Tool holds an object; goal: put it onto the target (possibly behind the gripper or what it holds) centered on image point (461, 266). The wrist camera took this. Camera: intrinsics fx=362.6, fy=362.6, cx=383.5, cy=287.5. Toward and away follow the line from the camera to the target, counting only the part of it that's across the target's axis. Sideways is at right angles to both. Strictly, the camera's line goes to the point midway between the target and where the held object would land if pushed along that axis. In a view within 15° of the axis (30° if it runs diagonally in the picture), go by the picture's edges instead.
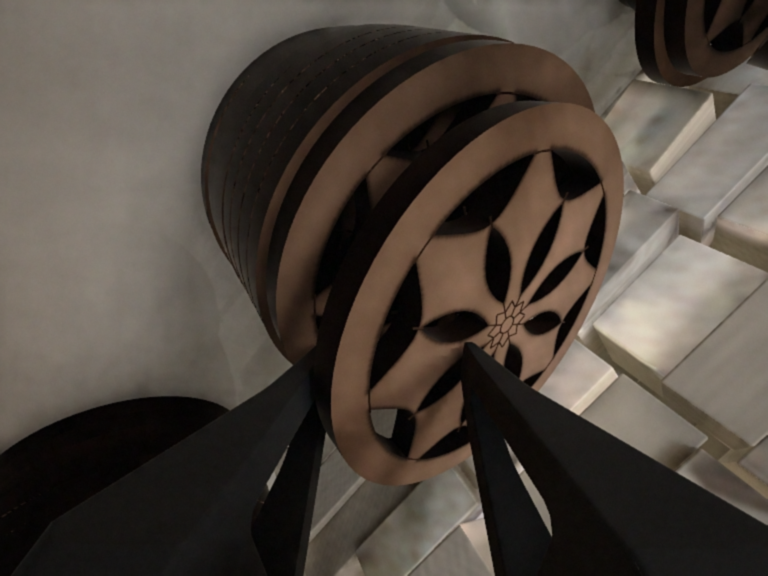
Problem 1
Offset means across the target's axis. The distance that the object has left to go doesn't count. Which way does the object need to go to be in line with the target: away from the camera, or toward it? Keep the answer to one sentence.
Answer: It needs to go toward the camera.

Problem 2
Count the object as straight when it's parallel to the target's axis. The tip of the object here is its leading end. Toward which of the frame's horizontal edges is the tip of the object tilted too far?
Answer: Toward the bottom edge

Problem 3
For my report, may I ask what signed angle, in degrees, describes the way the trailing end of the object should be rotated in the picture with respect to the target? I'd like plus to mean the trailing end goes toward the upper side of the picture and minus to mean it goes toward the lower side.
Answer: -9°

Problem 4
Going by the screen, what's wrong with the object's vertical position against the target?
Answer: It's low

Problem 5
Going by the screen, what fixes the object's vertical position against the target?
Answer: Bring it higher
